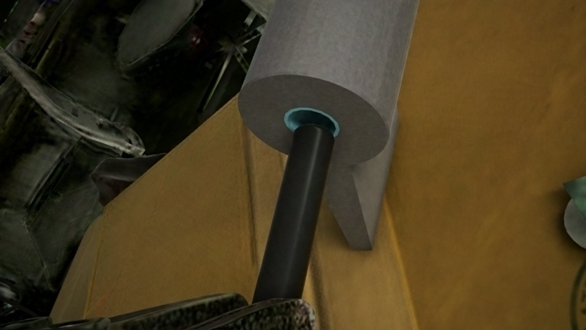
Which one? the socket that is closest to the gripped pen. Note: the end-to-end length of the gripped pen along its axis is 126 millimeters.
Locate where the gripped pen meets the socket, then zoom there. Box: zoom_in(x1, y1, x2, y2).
zoom_in(220, 60, 460, 300)
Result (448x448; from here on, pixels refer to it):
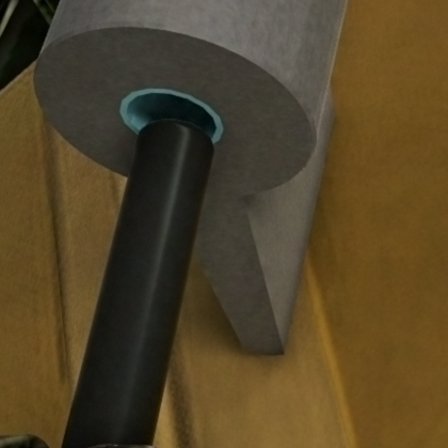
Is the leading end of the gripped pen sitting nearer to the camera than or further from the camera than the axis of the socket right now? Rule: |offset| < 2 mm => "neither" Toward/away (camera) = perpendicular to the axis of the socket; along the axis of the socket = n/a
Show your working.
Leading end at (178, 133), socket at (171, 120)
Gap along the axis ≈ 1.3 mm
Pushed straight in, it lands at (180, 125)
Its miss has a component of 2.7 px further from the camera
Scale that way ≈ 3.91 px/mm
Offset = 2.7 / 3.91 = 0.7 mm
Final answer: neither
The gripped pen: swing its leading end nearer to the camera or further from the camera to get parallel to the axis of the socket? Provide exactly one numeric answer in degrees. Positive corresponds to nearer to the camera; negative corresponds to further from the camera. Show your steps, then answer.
Leading end at (178, 133)
30 mm back along its center line: (131, 338)
If it were straight, that would be at (120, 331)
The difference has a component of 4.6 px further from the camera
At about 2.93 px/mm, that's 4.6 / 2.93 = 1.6 mm
Its tail end leans asin(1.6 / 30) = 3° that way, so its leading end points nearer to the camera
Final answer: -3
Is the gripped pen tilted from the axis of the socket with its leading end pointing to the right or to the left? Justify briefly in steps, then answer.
Leading end at (178, 133)
30 mm back along its center line: (131, 338)
If it were straight, that would be at (120, 331)
The difference has a component of 13.0 px to the right
At about 8.0 px/mm, that's 13.0 / 8.0 = 1.6 mm
Its tail end leans asin(1.6 / 30) = 3° that way, so its leading end points to the left
Final answer: Left
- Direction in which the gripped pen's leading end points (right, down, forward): [0.21, -0.88, 0.43]
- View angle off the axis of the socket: 58 degrees
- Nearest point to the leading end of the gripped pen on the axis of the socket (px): (168, 128)
